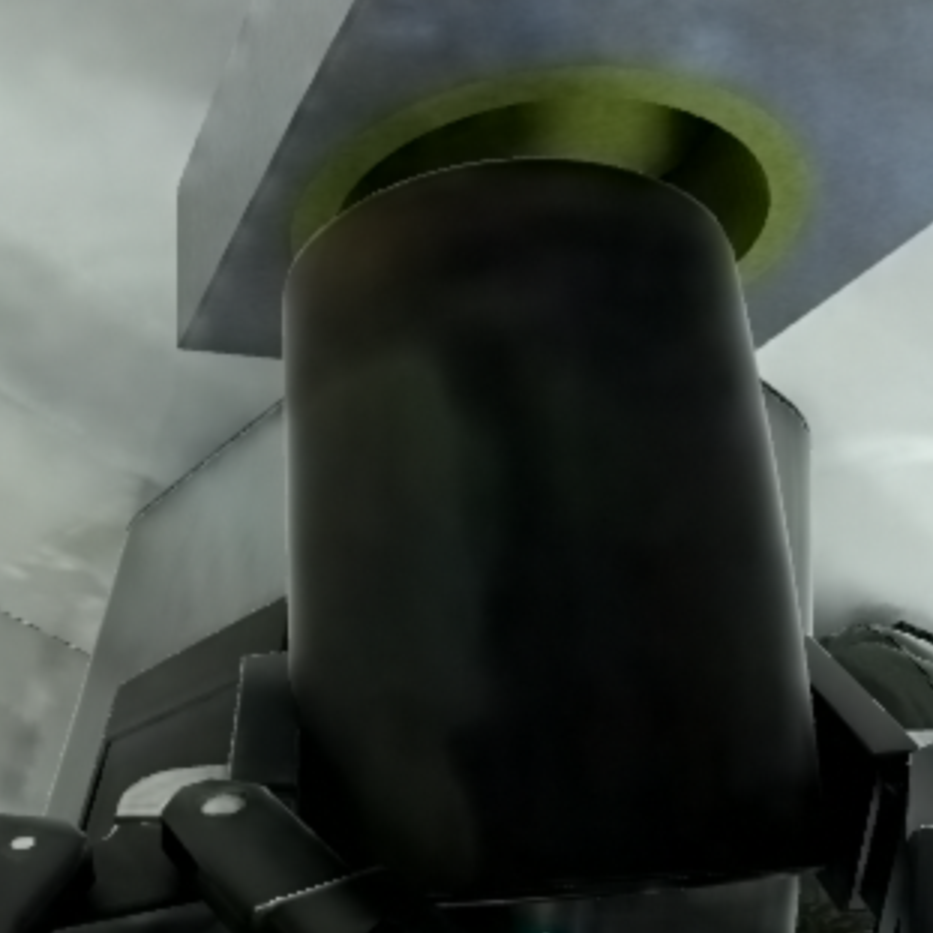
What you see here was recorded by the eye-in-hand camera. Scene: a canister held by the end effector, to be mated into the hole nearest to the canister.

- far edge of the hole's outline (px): (563,333)
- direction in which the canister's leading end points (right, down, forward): [-0.04, -0.96, 0.29]
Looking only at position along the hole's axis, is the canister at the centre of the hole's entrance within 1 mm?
no
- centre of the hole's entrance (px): (552,234)
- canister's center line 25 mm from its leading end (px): (526,445)
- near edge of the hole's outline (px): (536,99)
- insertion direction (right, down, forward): [-0.05, -0.96, 0.28]
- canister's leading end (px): (507,282)
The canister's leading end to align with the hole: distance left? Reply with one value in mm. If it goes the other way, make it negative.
-7
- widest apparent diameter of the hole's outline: 440 px
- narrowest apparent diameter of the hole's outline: 234 px
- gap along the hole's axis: 9 mm
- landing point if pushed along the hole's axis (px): (500,227)
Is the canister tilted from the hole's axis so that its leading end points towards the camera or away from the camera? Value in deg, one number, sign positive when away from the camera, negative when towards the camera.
+1
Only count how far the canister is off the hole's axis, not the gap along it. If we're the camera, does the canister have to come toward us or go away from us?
away from us
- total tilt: 1°
